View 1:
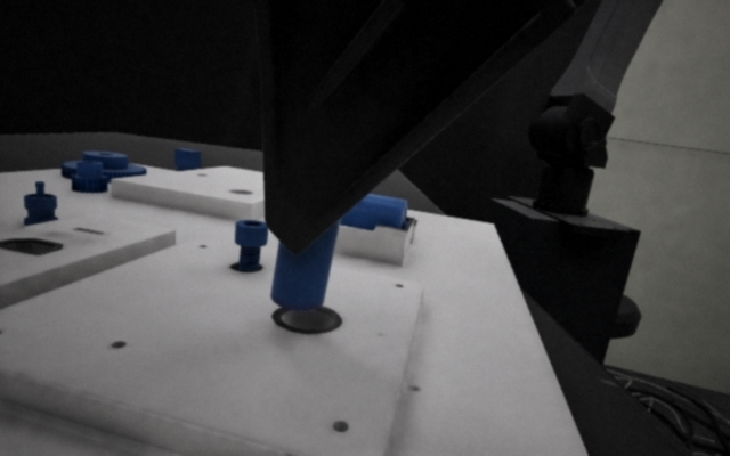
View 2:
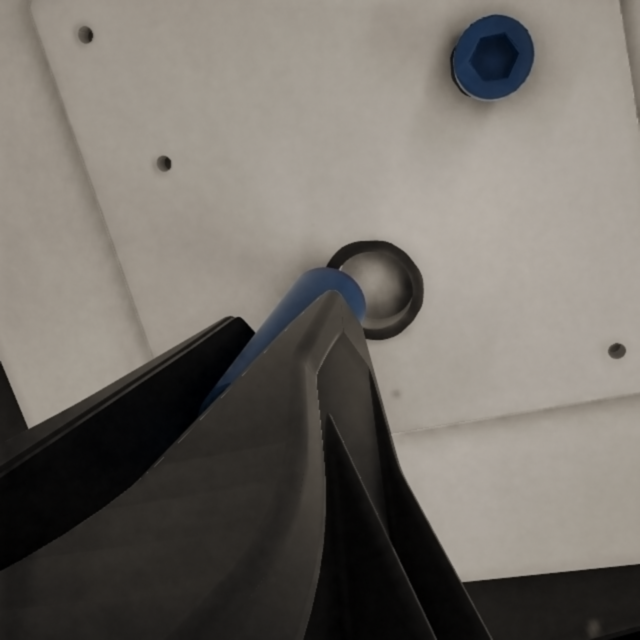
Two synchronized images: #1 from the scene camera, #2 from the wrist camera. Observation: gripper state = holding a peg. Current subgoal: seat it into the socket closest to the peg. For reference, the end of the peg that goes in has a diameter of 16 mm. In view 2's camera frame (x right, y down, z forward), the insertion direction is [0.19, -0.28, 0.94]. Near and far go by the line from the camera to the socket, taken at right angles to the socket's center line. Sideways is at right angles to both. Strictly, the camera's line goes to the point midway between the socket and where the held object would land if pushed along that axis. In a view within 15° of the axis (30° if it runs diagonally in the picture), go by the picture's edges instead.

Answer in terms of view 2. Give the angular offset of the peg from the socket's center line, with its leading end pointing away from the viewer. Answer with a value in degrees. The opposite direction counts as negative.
-6
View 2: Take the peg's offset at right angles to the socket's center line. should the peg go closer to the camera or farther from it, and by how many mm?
closer to the camera, 4.6 mm
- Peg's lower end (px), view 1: (297, 298)
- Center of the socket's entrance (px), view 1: (307, 317)
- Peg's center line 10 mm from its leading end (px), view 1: (302, 268)
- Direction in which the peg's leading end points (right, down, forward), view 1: [-0.20, 0.94, 0.29]
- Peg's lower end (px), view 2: (327, 304)
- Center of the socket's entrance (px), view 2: (372, 291)
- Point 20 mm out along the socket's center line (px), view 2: (359, 317)
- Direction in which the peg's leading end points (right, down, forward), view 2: [0.22, -0.37, 0.90]
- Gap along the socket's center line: 9.2 mm
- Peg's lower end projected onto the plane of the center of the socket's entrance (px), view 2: (335, 293)
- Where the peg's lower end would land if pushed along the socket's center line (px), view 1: (294, 326)
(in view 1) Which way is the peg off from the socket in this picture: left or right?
left
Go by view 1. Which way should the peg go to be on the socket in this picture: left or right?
right
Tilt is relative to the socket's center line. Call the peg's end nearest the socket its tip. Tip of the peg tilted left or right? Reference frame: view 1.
Left
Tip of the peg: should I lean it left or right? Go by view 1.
Right.
